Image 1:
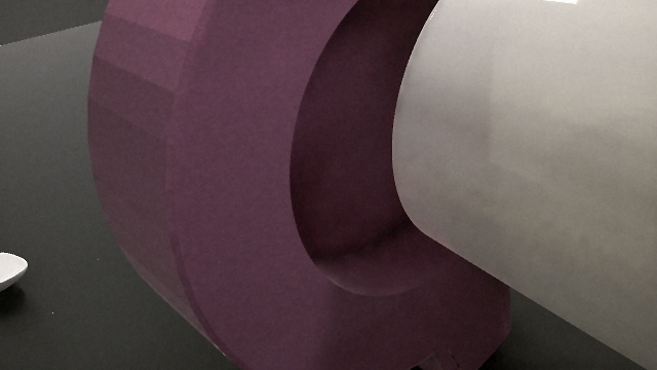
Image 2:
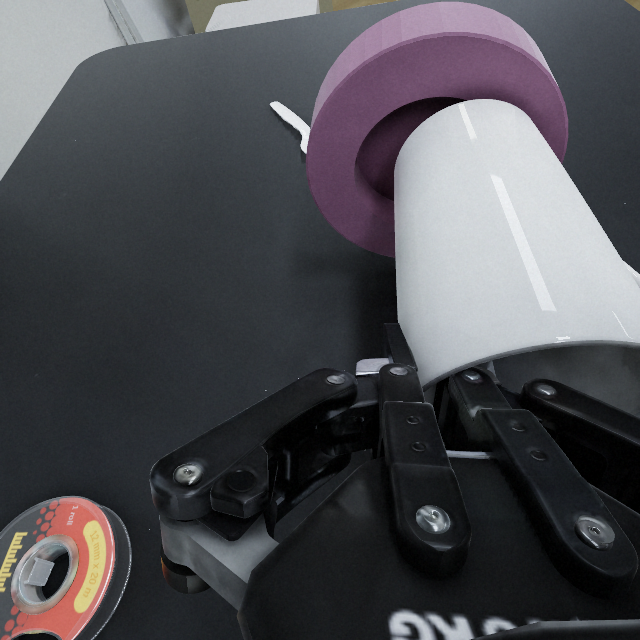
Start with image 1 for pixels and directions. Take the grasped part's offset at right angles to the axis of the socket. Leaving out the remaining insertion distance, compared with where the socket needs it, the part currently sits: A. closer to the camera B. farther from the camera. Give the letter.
B

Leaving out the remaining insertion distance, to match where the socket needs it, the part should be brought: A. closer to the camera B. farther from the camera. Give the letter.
A

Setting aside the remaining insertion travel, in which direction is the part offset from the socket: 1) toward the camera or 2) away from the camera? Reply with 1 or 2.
2

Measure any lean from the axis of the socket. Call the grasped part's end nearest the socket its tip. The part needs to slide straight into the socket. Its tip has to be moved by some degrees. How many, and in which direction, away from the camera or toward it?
5 degrees, away from the camera.

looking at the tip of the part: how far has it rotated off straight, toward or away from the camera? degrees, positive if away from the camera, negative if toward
-5°

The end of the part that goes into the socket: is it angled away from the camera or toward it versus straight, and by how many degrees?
Toward the camera, 5°

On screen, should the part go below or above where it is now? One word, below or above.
below

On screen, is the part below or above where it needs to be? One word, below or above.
above
